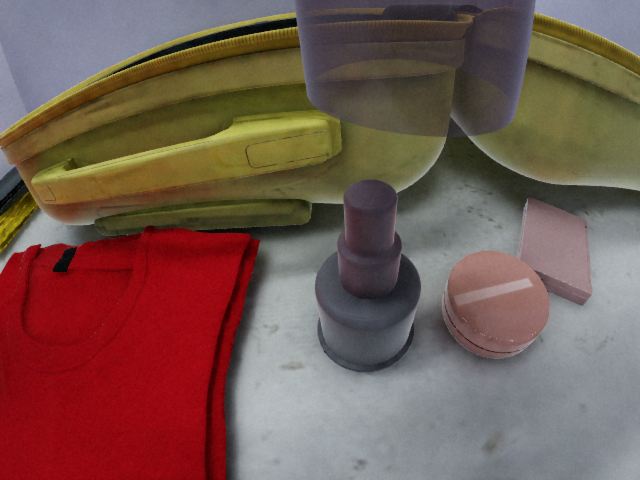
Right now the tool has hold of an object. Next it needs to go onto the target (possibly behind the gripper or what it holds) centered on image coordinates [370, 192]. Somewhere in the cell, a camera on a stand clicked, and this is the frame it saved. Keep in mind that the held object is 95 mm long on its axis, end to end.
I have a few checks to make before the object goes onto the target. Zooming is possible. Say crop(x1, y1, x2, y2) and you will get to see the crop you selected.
crop(250, 0, 550, 300)
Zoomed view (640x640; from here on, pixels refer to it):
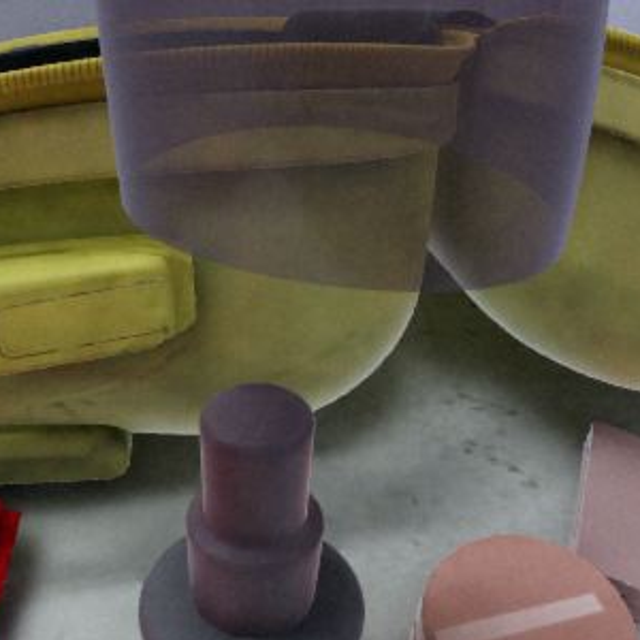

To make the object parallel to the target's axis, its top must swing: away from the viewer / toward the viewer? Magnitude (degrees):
away, 4.5°

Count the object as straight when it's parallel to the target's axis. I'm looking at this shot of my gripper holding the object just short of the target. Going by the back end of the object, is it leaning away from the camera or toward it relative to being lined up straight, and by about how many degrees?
Toward the camera, 4.5°

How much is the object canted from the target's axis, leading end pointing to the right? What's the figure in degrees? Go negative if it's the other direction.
-0.6
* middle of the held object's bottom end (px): x=345, y=183
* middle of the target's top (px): x=257, y=410
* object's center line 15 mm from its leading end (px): x=349, y=54
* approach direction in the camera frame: [0.10, 0.71, 0.70]
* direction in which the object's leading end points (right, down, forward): [0.10, 0.65, 0.75]
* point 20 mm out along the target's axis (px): x=257, y=274
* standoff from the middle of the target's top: 31.2 mm
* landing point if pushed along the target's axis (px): x=331, y=407
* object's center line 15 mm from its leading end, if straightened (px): x=347, y=53
